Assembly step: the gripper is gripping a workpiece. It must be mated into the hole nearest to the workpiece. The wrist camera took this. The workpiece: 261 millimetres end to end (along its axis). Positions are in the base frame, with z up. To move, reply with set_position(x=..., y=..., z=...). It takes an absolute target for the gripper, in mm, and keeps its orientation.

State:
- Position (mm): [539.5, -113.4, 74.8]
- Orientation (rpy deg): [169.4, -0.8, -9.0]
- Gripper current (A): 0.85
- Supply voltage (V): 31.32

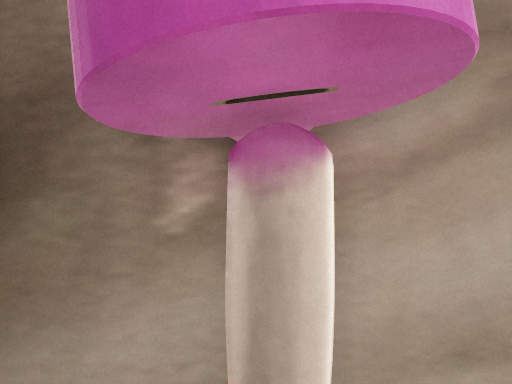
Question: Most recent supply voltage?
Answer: 31.32 V
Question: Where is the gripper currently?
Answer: [539.5, -113.4, 74.8]
